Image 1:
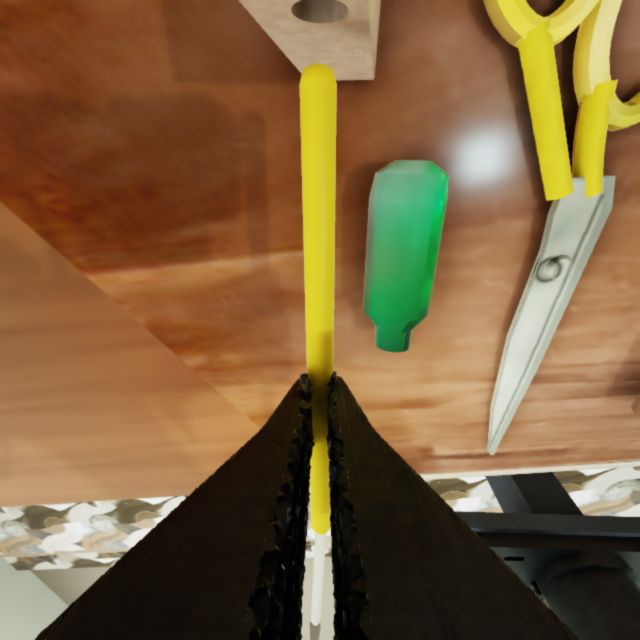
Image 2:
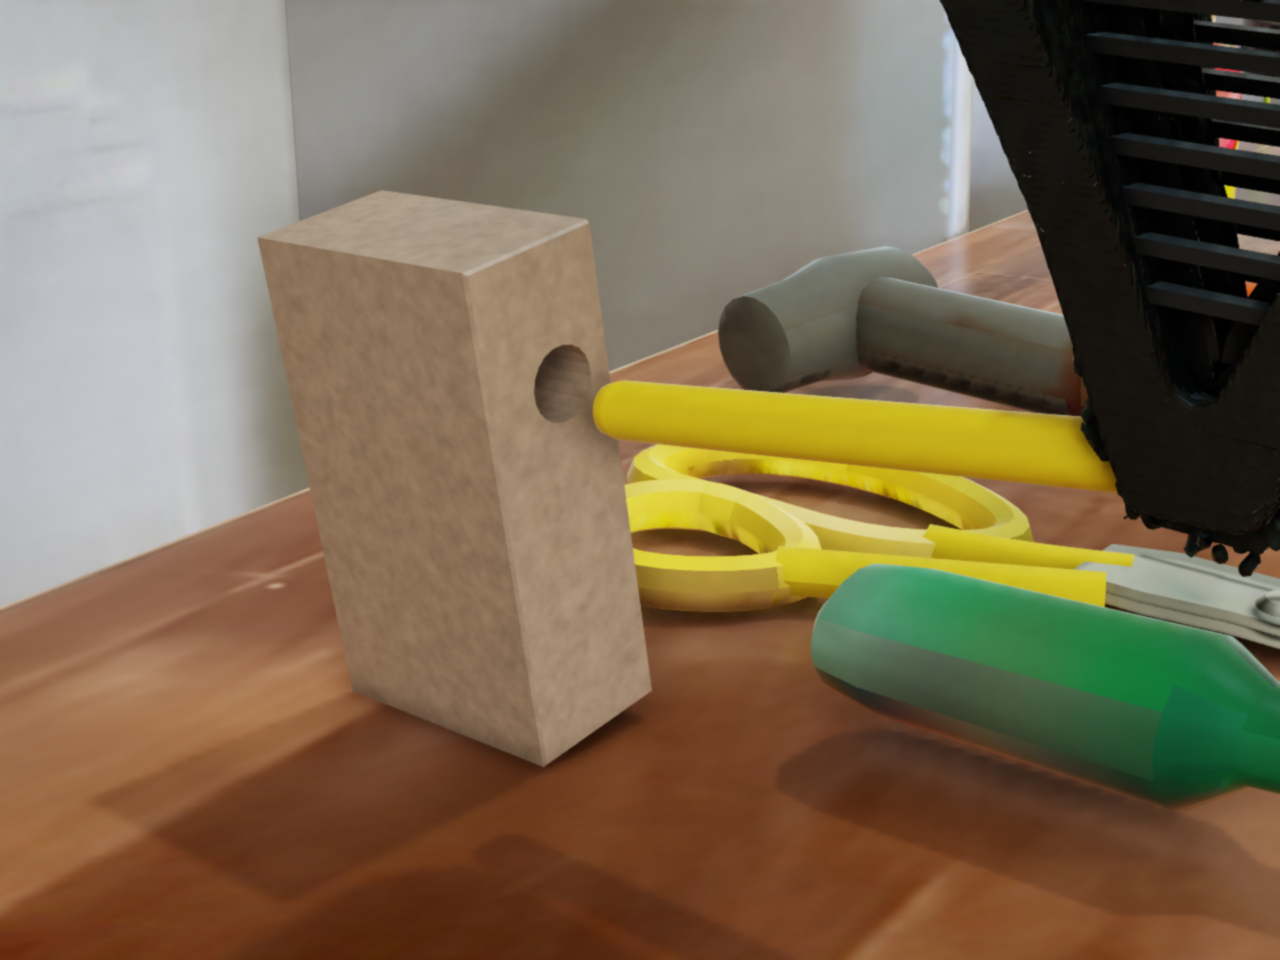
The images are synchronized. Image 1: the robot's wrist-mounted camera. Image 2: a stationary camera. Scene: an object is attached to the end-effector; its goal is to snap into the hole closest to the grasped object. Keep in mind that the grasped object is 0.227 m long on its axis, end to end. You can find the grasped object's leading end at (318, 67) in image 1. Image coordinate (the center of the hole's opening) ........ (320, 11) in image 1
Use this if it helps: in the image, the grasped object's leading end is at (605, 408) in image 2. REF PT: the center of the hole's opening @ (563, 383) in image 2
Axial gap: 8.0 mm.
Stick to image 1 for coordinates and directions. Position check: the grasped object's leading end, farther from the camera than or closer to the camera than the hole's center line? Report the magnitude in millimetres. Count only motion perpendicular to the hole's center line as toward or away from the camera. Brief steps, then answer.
Image 1: leading end at (318, 67), hole at (320, 11)
Image 2: leading end at (605, 408), hole at (563, 383)
Let g be the gap along the axis, d the offset away from image 1's camera, and s the offset to the right in image 1
s ≈ -0.3 mm
In image 1 it looks 8.3 mm out along the axis: 0.95 g + 0.31 d = 8.3
In image 2 it looks 2.1 mm across the axis (down is positive): 0.95 d - 0.32 s = 2.1
Solving: g = 8.0 mm, d = 2.1 mm
So: farther, 2.1 mm
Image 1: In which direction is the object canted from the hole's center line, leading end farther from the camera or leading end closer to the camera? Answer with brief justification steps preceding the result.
If it were straight, the object would be seen about 77° from end-on
It's seen about 72° from end-on
Its tail end leans 77 - 72 = 5° closer to the camera, so its leading end points farther from the camera
So: farther
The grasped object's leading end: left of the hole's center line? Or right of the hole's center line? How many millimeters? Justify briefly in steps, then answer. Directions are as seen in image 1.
Leading end at (318, 67), hole at (320, 11)
Gap along the axis ≈ 8.0 mm
Pushed straight in, it lands at (318, 16)
Its miss has a component of 1.3 px left
Scale that way ≈ 5.09 px/mm
Offset = 1.3 / 5.09 = 0.3 mm
So: left, 0.3 mm
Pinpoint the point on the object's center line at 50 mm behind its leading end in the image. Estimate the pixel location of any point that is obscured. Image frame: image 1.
(317, 294)
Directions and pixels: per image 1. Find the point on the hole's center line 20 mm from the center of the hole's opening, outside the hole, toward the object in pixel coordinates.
(318, 132)
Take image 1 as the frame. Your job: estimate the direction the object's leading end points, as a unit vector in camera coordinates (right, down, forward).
[0.01, -0.93, -0.37]
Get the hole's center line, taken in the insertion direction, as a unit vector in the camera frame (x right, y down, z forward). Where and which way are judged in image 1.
[0.02, -0.89, -0.46]
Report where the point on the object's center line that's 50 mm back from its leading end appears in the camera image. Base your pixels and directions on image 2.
(922, 439)
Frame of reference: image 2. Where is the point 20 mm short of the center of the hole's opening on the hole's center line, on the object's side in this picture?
(674, 408)
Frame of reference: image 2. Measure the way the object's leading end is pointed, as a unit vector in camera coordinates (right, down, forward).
[-0.76, -0.10, 0.65]
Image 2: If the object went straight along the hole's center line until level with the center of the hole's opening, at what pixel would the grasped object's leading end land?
(561, 398)
